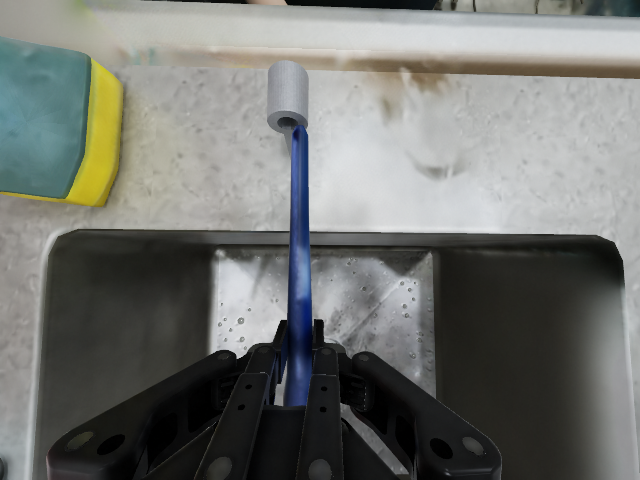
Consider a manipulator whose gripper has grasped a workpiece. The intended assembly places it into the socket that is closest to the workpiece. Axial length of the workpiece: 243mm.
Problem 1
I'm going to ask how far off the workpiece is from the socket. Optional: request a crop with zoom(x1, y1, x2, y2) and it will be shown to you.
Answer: zoom(260, 110, 360, 210)
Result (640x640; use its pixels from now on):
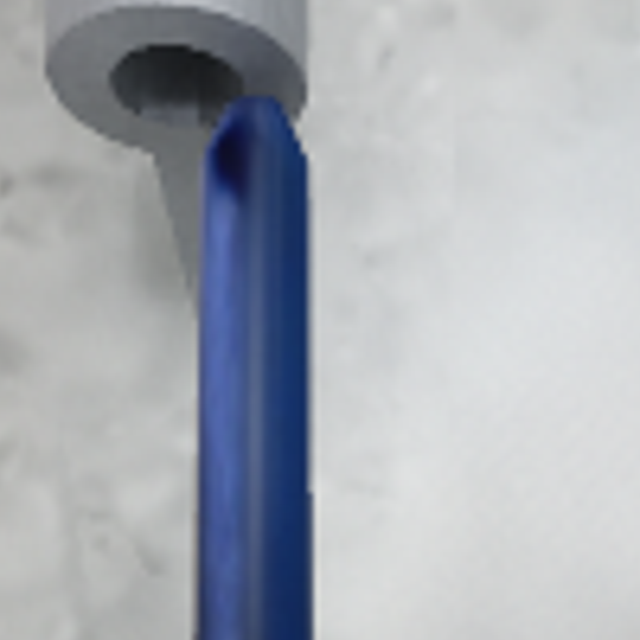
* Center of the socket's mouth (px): [178, 87]
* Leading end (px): [255, 106]
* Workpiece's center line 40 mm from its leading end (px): [255, 559]
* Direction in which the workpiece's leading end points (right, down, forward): [0.01, -0.99, -0.17]
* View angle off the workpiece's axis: 72°
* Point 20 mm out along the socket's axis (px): [175, 304]
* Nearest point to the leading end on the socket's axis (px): [178, 105]
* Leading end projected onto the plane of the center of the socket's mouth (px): [255, 88]
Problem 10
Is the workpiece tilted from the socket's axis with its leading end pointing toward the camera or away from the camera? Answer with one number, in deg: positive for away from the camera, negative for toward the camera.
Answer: -13
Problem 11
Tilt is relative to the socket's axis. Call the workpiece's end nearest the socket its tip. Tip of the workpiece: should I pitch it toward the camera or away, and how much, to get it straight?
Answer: Away, 13°
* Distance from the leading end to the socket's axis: 6.9 mm
